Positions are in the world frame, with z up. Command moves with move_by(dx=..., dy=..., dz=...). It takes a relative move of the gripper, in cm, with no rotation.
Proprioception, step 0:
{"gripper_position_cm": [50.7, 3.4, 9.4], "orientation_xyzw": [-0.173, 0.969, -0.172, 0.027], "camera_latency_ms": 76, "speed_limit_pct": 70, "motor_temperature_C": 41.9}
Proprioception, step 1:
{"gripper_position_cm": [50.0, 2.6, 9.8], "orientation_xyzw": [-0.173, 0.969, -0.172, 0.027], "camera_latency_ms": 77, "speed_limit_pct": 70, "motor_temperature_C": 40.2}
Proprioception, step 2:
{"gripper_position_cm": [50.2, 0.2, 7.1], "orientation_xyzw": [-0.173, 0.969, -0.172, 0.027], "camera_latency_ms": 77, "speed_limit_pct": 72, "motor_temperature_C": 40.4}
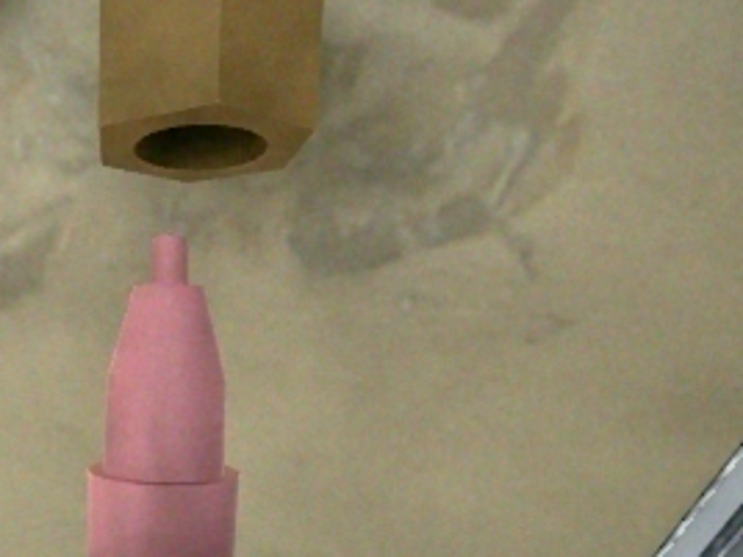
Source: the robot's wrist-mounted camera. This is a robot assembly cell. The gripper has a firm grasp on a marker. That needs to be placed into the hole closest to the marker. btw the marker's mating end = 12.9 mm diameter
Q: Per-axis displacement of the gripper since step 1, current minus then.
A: [0.2, -2.4, -2.7]
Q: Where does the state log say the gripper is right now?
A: [50.2, 0.2, 7.1]
